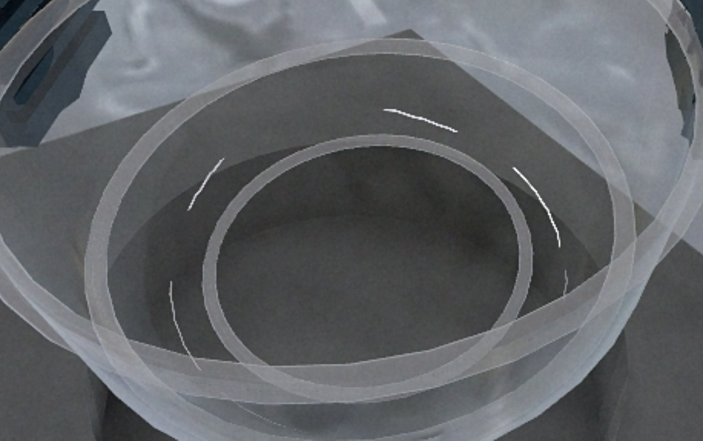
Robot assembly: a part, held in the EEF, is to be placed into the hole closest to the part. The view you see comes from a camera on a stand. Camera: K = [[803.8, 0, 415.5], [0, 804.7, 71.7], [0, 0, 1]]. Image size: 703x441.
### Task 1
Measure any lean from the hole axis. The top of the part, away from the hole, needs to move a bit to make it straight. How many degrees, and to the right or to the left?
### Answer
7° to the right

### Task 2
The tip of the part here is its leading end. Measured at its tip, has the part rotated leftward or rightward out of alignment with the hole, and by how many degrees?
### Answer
Rightward, 7°

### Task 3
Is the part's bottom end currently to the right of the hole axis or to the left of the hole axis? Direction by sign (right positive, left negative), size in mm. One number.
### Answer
0.3

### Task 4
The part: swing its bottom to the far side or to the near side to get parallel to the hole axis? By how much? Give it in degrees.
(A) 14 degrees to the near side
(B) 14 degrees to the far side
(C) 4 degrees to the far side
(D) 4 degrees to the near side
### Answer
D

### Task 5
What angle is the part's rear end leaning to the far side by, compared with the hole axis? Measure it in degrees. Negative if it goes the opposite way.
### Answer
-4

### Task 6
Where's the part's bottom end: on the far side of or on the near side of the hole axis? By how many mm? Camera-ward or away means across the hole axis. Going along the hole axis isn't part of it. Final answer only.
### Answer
Far side, 1.3 mm

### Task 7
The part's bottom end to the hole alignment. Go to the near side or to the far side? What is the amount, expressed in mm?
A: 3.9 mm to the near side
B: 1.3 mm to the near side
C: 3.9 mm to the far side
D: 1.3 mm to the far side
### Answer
B

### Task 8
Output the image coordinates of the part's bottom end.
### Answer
x=368, y=256

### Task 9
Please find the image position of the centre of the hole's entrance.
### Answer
x=363, y=308

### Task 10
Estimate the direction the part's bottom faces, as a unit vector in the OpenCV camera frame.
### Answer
[0.05, 0.78, 0.62]

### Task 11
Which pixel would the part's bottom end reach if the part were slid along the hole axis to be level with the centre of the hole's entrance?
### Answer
x=365, y=300

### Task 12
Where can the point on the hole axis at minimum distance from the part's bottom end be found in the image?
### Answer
x=366, y=263

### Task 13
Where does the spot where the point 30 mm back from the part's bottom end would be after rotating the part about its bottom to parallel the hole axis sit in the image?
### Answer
x=380, y=81
